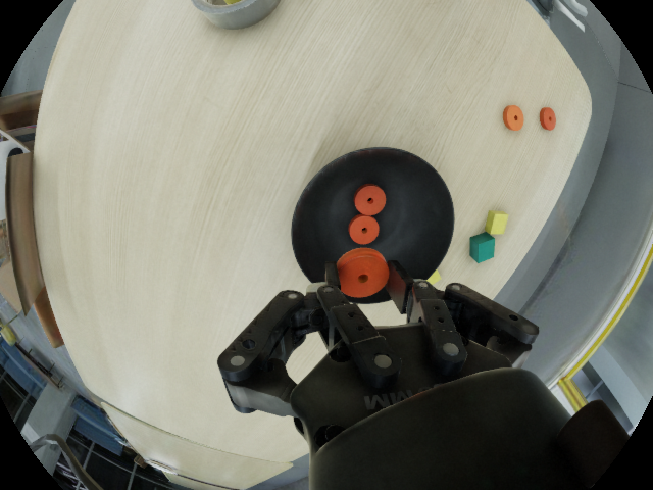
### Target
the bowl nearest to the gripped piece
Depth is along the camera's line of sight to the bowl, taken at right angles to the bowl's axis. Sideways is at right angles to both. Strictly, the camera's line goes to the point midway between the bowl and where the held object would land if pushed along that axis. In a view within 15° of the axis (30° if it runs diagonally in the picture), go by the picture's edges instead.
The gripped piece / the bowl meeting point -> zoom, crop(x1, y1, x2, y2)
crop(150, 0, 530, 380)
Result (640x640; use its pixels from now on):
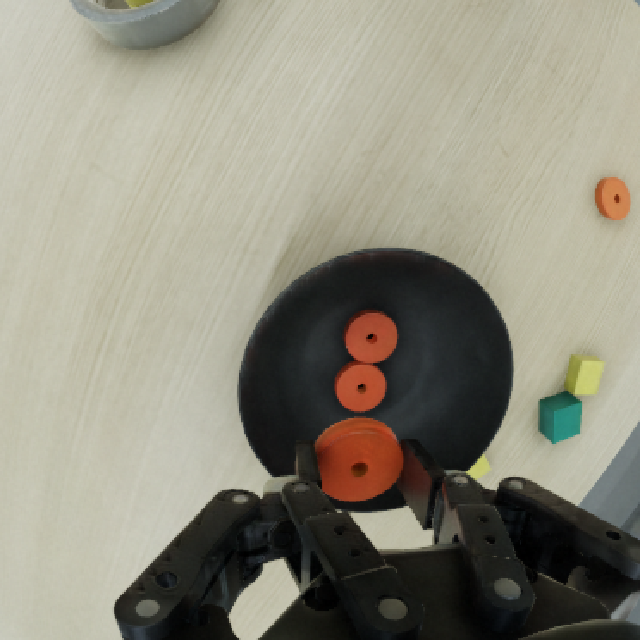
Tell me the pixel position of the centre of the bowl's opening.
(386, 397)
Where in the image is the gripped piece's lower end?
(355, 453)
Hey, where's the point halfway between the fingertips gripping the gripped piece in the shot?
(355, 460)
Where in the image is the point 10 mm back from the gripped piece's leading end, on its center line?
(359, 468)
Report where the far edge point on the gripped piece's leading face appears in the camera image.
(370, 482)
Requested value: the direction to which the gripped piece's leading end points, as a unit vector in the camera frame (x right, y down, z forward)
[-0.06, -0.52, 0.85]
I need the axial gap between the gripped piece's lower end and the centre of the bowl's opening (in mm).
69
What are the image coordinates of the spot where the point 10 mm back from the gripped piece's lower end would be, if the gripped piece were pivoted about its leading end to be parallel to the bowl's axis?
(359, 466)
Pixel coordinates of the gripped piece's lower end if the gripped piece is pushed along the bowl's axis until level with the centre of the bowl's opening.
(332, 389)
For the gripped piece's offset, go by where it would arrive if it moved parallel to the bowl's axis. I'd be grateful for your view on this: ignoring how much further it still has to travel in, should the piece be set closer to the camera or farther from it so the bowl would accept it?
farther
